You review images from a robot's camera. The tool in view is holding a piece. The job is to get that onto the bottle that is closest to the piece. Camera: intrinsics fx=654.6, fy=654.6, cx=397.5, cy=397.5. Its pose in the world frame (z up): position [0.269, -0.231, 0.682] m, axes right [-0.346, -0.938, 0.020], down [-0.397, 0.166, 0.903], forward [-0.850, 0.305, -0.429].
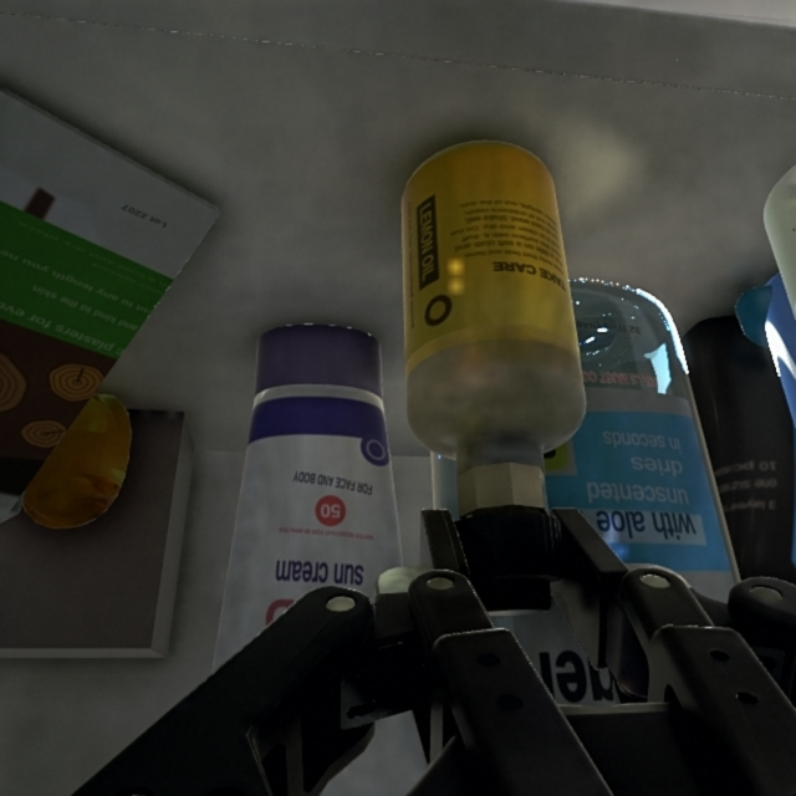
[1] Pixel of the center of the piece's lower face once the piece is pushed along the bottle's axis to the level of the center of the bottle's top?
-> (501, 517)

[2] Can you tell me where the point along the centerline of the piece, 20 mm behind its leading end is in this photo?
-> (510, 610)

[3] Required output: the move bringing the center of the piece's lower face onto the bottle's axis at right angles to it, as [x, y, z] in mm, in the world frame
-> [-0.4, -0.7, 0.0]

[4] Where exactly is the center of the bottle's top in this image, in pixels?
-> (504, 517)

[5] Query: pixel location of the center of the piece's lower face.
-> (502, 524)

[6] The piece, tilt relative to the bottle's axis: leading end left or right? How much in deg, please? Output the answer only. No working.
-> 0°

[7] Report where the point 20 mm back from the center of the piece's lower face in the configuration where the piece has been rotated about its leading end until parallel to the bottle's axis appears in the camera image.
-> (509, 609)

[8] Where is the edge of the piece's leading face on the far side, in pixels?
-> (503, 534)

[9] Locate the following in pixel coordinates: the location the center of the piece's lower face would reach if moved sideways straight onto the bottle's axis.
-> (505, 524)

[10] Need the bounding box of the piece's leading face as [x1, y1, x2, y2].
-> [446, 511, 559, 534]

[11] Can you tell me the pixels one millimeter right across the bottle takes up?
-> 4.1

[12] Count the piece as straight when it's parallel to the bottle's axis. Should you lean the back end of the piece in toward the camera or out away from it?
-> toward

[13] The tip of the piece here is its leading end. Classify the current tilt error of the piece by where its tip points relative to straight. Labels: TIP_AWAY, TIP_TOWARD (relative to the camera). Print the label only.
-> TIP_TOWARD

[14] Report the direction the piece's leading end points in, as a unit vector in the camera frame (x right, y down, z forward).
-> [-0.03, -0.92, 0.38]

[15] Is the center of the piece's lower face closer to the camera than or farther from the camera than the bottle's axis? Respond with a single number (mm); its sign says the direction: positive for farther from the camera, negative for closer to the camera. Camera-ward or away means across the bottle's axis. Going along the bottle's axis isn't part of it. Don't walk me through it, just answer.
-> -0.2

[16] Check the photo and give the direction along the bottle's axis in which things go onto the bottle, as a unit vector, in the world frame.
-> [0.00, 0.00, -1.00]

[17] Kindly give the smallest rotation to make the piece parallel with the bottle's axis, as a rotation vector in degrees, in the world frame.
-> [0, 3, 0]
